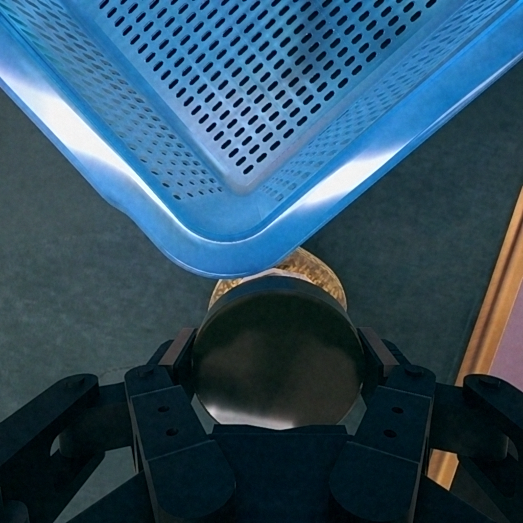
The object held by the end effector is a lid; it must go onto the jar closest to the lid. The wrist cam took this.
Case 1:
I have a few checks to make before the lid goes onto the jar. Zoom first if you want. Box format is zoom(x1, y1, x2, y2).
zoom(170, 190, 430, 450)
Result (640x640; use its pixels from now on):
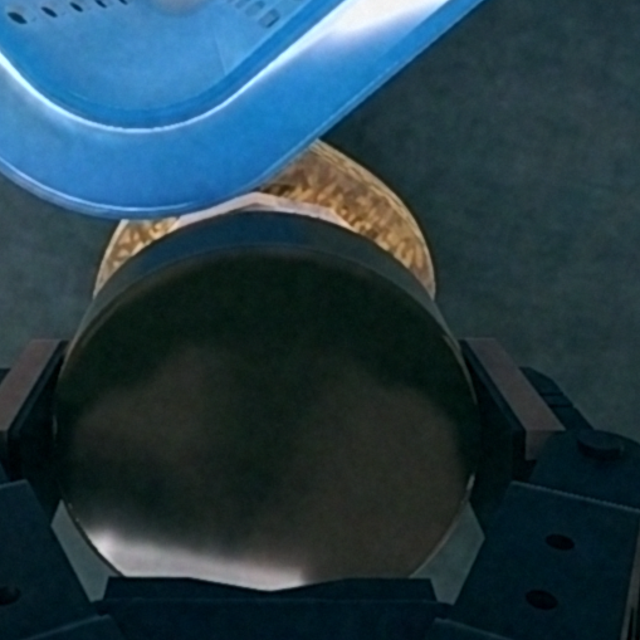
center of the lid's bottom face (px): [261, 391]
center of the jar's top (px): [263, 357]
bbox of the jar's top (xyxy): [110, 205, 417, 503]
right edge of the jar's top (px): [419, 355]
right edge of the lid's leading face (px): [456, 388]
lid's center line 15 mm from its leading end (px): [263, 442]
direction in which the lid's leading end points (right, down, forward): [0.03, -0.28, 0.96]
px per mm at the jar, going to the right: 5.4
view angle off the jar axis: 18 degrees
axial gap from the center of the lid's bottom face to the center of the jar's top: 16.0 mm
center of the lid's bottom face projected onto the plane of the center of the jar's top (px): [261, 360]
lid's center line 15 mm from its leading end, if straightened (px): [262, 426]
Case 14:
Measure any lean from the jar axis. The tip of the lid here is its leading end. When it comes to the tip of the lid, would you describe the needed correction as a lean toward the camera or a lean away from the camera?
Away
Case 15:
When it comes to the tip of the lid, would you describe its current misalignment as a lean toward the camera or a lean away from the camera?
Toward
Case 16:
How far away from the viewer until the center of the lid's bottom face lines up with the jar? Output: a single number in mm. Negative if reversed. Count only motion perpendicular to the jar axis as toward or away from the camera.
-0.4
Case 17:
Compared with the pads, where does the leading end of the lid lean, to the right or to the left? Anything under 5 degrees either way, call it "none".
none
